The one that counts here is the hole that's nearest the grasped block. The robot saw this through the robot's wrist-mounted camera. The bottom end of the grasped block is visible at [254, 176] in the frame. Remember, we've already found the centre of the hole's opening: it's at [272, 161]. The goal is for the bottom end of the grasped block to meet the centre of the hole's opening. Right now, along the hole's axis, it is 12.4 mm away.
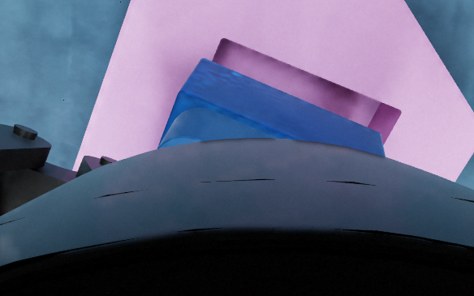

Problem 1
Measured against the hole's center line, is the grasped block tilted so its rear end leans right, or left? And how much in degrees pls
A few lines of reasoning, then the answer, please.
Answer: Leading end at [254, 176]
10 mm back along its center line: [251, 188]
If it were straight, that would be at [256, 188]
The difference has a component of 5.0 px left
At about 2.92 px/mm, that's 5.0 / 2.92 = 1.7 mm
Its rear end leans asin(1.7 / 10) = 10° that way, so its leading end points right
Answer: left, 10 degrees

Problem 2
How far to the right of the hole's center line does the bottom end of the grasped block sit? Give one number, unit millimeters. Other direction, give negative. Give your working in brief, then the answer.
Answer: Leading end at [254, 176], hole at [272, 161]
Gap along the axis ≈ 12.4 mm
Pushed straight in, it lands at [251, 162]
Its miss has a component of 20.8 px left
Scale that way ≈ 2.69 px/mm
Offset = 20.8 / 2.69 = 7.7 mm
Answer: -7.7

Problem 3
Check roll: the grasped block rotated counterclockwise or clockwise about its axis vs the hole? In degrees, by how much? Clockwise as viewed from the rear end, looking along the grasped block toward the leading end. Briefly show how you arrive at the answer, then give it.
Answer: Across its leading end, its midline runs from [169, 140] to [338, 211]
Matched to the hole, that would run from [170, 138] to [337, 213]
So it's rolled about 1° counterclockwise
Answer: counterclockwise, 1 degree

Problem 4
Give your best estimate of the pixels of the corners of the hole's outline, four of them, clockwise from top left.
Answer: [221, 36], [402, 110], [315, 266], [150, 208]

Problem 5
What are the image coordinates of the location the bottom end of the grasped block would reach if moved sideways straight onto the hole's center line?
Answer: [276, 174]

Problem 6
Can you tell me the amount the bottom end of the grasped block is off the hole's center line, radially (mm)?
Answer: 7.9 mm
